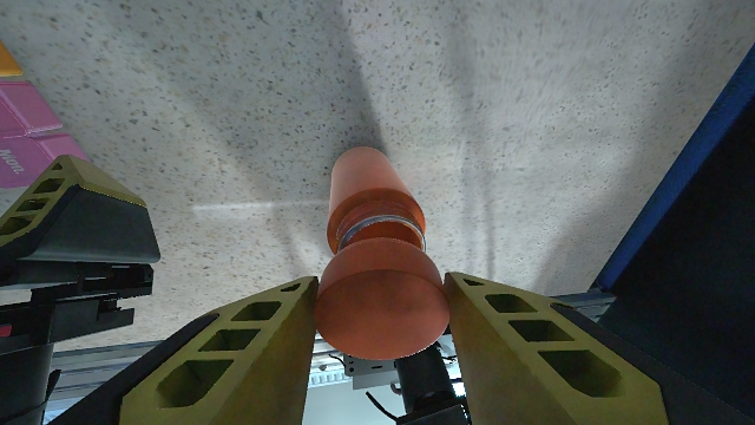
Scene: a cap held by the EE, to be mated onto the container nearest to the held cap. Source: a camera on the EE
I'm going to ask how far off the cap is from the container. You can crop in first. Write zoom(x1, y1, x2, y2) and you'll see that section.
zoom(270, 190, 450, 370)
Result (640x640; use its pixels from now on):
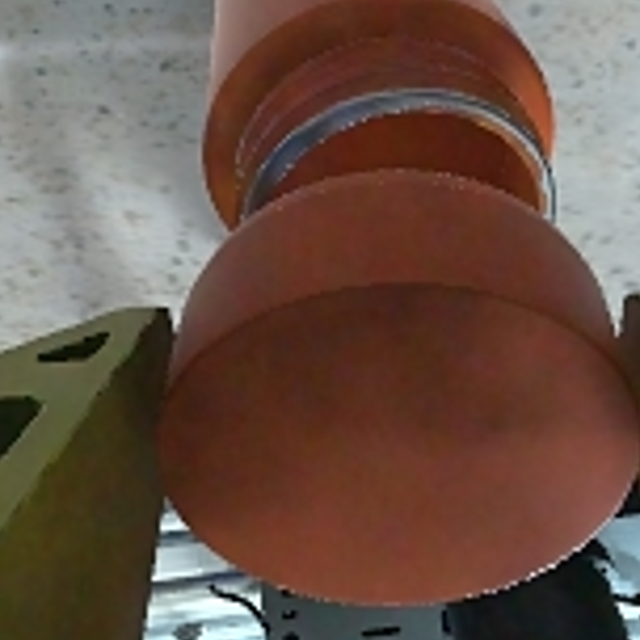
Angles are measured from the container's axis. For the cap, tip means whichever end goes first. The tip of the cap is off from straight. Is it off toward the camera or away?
away
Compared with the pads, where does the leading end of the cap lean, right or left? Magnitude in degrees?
1 deg left
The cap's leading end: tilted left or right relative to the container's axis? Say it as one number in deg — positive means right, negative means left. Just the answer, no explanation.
7
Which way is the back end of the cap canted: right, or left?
It's canted left.
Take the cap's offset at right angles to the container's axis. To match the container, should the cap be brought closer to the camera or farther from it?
Closer
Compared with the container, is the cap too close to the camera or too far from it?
Too far
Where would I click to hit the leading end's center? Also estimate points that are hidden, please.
[394, 336]
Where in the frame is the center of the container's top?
[403, 233]
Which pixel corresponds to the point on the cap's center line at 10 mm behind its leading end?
[397, 403]
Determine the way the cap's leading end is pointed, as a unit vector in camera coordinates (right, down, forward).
[-0.02, -0.47, 0.88]
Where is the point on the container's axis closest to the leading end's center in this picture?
[416, 283]
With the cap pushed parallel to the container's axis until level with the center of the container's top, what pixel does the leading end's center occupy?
[383, 284]
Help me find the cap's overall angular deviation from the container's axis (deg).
7
